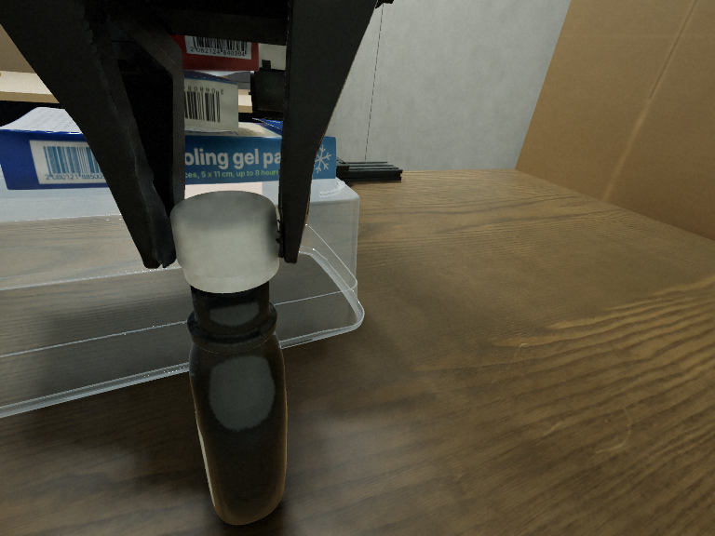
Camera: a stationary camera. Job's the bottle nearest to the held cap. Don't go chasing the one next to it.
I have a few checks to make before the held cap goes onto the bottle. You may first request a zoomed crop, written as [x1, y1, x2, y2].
[160, 190, 320, 350]
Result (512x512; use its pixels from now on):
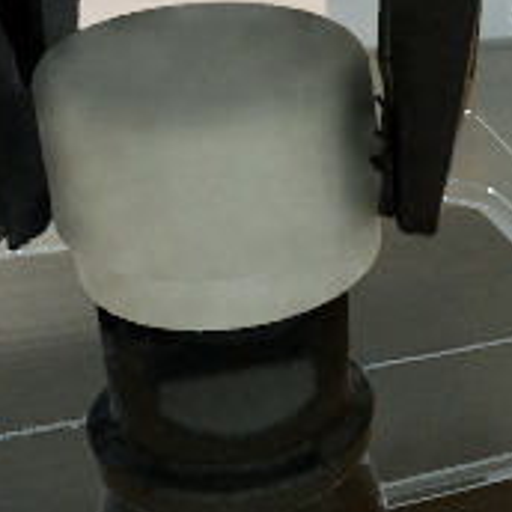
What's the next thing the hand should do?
Tilt the held cap's top 4 degrees to the right, pivoting on its lower end. Move the held cap 1.1 mm to the left and 1.2 mm toward the viewer. Then slide it straight on.
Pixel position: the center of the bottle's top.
(225, 286)
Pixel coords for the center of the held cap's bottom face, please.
(235, 249)
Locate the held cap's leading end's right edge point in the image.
(380, 231)
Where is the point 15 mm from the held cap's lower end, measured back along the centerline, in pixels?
(213, 113)
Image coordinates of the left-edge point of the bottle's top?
(94, 296)
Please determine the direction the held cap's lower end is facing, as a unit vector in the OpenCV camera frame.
[-0.05, 0.85, 0.52]
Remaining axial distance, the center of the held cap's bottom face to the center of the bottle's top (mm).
3.5 mm
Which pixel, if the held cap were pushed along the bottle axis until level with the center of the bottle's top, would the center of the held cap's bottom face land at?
(237, 279)
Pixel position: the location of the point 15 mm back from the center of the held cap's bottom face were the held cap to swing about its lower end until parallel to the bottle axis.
(224, 112)
